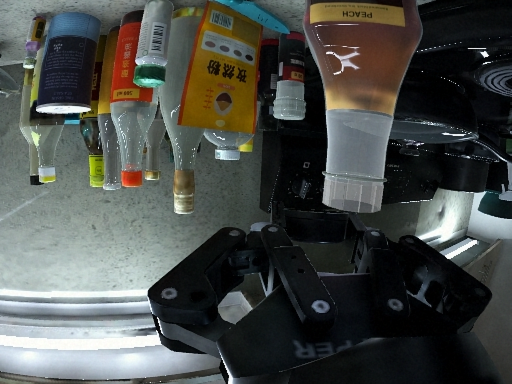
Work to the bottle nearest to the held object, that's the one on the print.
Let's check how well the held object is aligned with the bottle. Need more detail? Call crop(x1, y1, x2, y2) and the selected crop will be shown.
crop(220, 90, 430, 300)
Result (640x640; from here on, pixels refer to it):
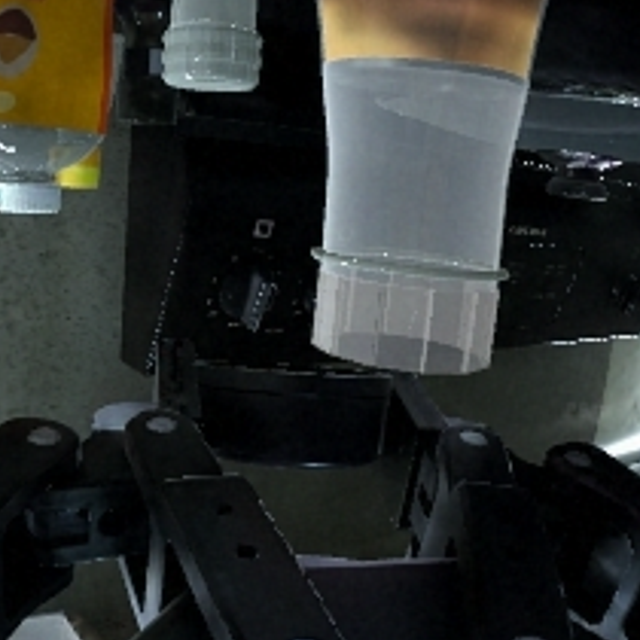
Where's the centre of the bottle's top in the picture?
[400, 350]
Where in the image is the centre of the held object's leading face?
[290, 367]
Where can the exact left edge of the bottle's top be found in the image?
[312, 340]
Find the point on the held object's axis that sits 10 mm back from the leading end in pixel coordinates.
[286, 416]
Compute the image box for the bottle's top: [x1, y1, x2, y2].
[312, 331, 488, 373]
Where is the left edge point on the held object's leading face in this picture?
[190, 360]
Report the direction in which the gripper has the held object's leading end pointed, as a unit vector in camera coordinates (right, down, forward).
[0.06, -1.00, 0.01]
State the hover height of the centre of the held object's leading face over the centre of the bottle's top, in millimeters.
6
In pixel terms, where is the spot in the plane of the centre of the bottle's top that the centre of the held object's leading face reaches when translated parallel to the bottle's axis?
[293, 336]
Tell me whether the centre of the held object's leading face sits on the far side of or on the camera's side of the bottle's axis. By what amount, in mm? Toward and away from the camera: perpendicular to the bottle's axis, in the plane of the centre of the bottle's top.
Can't tell exactly from this view: somewhere between 6 mm to the camera's side and 7 mm to the far side. A closer look or another angle would help.
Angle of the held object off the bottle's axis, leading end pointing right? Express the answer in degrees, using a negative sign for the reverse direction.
-3
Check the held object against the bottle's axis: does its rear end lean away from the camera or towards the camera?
Towards
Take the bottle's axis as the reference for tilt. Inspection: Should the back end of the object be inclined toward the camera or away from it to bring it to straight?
The back end should be inclined 11° away from the camera.
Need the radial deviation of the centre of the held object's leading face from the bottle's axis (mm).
22
